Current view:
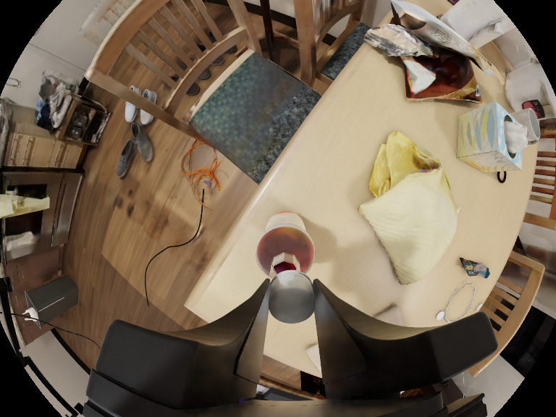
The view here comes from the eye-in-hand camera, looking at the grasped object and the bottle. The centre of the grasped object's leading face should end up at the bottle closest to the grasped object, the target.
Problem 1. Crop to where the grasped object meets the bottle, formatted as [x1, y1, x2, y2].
[230, 230, 330, 330]
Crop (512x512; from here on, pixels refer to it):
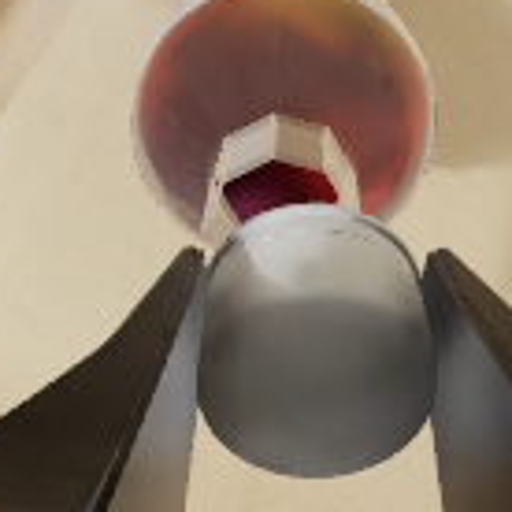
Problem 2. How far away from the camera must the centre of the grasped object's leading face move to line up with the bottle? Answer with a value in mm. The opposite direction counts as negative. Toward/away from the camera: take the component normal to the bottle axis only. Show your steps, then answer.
Leading end at (312, 299), bottle at (280, 224)
Gap along the axis ≈ 21.9 mm
Pushed straight on, it lands at (310, 238)
Its miss has a component of 13.9 px further from the camera
Scale that way ≈ 5.54 px/mm
Offset = 13.9 / 5.54 = 2.5 mm
Answer: -2.5
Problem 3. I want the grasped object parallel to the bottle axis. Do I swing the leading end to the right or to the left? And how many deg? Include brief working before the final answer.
Leading end at (312, 299)
20 mm back along its center line: (315, 379)
If it were straight, that would be at (314, 370)
The difference has a component of 1.1 px to the right
At about 7.91 px/mm, that's 1.1 / 7.91 = 0.1 mm
Its back end leans asin(0.1 / 20) = 0° that way
Answer: 0°
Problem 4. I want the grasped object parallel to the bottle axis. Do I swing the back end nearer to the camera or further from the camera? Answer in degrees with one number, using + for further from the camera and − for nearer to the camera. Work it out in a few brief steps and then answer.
If it were straight, the grasped object would be seen about 28° from end-on
It's seen about 32° from end-on
Its back end leans 32 - 28 = 4° further from the camera, so its leading end points nearer to the camera
Answer: -4
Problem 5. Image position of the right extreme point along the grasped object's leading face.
(423, 296)
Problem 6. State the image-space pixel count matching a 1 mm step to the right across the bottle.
6.2
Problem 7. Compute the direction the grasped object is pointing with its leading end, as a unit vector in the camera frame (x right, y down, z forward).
[0.04, -0.17, 0.99]
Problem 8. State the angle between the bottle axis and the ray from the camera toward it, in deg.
24°
